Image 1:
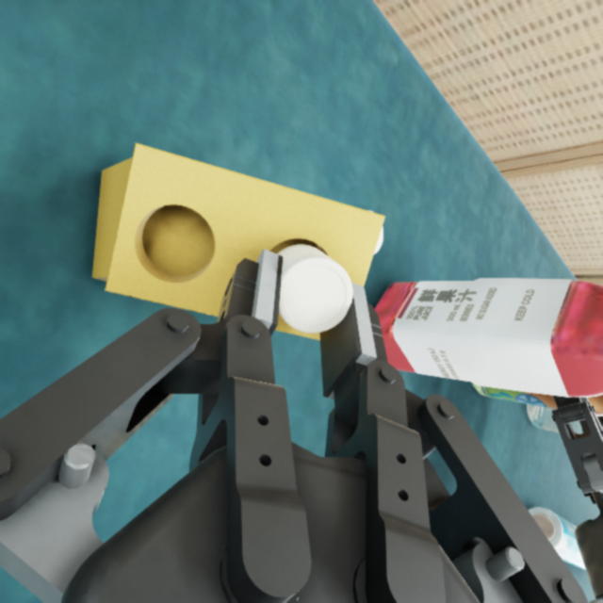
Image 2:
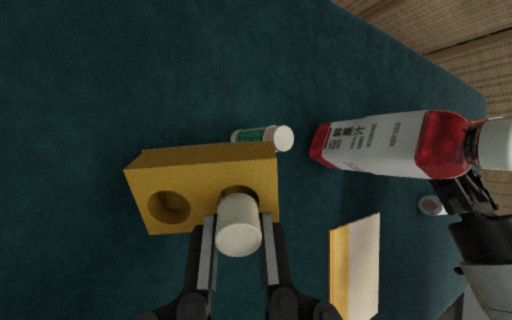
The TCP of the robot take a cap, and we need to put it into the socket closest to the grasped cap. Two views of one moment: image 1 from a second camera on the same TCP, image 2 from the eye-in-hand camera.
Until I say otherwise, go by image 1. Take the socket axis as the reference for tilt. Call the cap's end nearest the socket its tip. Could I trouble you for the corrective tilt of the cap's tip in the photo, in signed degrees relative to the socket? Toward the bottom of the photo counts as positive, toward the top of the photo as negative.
+3°
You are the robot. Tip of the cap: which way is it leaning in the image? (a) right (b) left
b
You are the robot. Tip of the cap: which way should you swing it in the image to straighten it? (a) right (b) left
a
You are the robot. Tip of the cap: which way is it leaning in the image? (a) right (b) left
b
